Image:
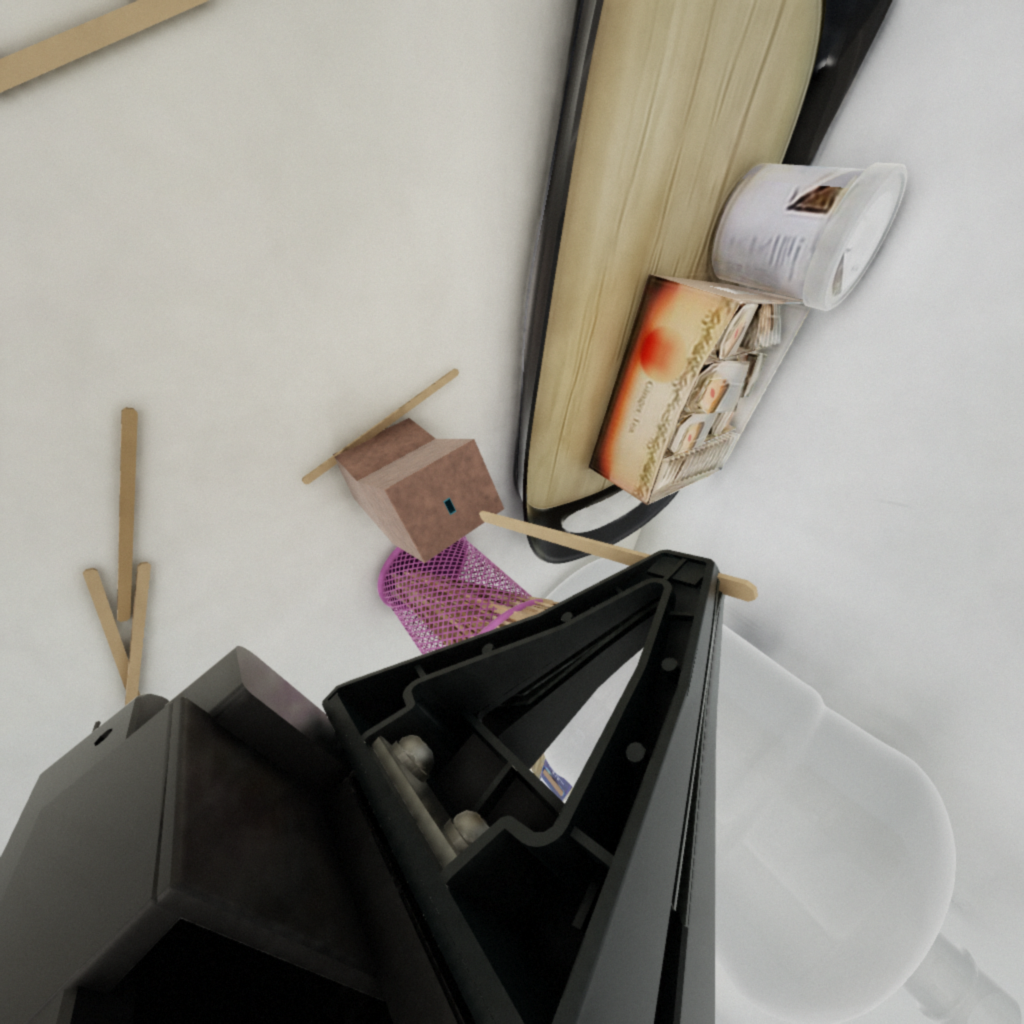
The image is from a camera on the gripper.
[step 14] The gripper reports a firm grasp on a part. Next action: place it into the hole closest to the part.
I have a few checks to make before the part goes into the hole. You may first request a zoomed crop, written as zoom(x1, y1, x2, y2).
zoom(410, 450, 540, 580)
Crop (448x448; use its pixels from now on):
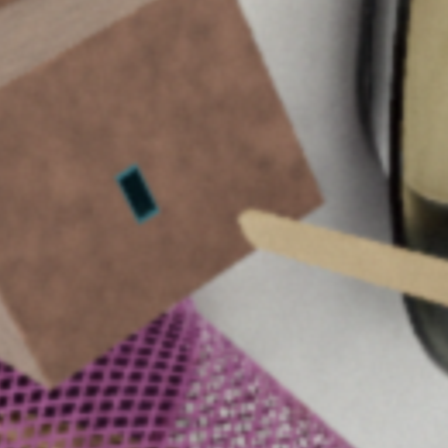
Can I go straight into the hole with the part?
Yes. It's lined up and straight, so push it straight in.
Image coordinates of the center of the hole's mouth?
x=137, y=194
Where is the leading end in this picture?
x=246, y=226
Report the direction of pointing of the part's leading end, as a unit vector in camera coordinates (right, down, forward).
[-0.57, -0.14, 0.81]
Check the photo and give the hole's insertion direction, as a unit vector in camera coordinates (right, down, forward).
[-0.56, -0.14, 0.82]
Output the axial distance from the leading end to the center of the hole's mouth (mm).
30
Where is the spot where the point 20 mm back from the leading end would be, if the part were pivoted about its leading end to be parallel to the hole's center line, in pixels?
x=339, y=254
